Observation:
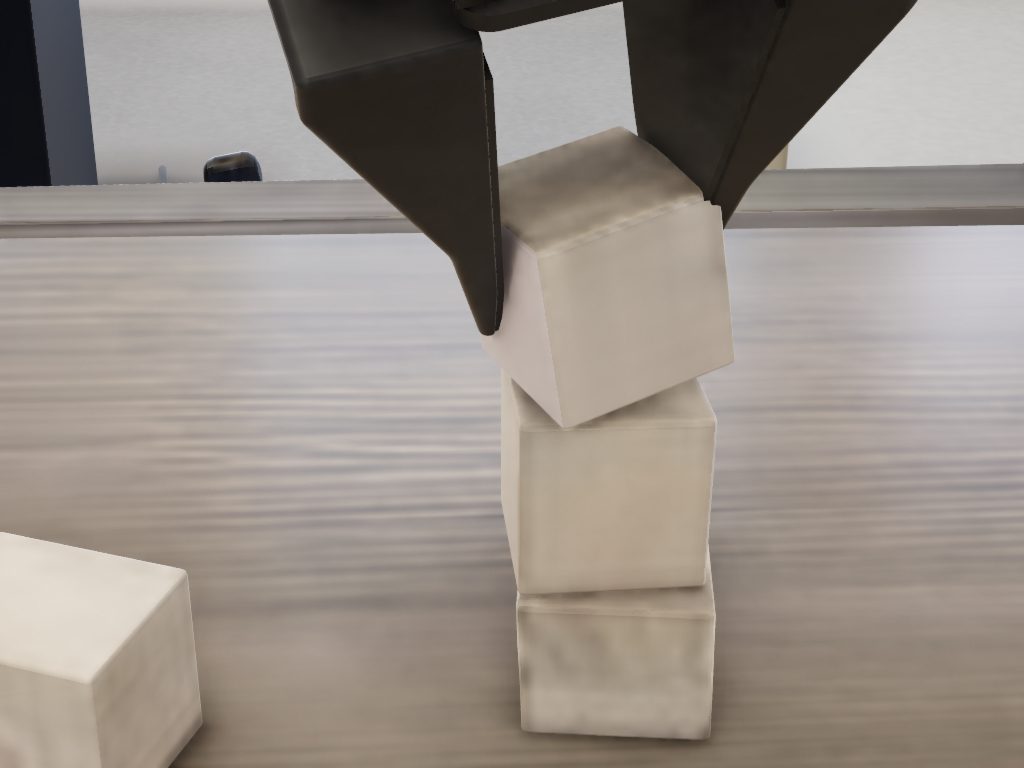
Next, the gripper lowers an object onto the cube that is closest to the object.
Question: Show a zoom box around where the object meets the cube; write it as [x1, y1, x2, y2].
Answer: [400, 80, 800, 480]
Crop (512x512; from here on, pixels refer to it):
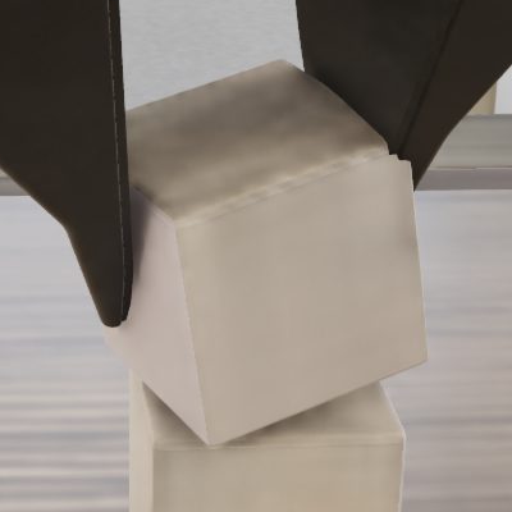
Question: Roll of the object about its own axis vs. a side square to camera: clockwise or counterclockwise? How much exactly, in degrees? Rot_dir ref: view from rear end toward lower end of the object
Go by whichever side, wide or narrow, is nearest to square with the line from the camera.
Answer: 24 deg counterclockwise
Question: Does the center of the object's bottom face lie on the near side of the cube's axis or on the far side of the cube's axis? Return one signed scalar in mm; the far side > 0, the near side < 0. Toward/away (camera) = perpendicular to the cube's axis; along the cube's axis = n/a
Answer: -0.5
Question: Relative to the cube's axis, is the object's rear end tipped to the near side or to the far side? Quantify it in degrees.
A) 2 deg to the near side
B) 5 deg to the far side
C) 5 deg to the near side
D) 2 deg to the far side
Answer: C
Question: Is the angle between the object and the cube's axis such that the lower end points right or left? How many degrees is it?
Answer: 9 deg right
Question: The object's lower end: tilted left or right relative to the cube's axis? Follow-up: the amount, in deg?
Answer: 9 deg right
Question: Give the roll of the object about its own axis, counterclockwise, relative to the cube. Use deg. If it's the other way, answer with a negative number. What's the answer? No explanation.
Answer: 20
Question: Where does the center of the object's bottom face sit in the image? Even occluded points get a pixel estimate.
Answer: [263, 352]
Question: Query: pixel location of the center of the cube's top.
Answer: [262, 379]
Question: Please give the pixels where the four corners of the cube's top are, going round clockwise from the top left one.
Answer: [128, 329], [362, 322], [409, 433], [151, 442]
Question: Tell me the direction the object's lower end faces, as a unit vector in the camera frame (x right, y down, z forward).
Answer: [0.14, 0.84, 0.52]
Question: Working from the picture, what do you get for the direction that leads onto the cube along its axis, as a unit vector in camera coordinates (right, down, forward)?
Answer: [-0.01, 0.89, 0.46]
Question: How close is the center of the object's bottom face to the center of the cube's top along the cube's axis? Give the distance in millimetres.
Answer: 3.9 mm
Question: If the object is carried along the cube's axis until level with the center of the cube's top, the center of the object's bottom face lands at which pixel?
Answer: [262, 381]
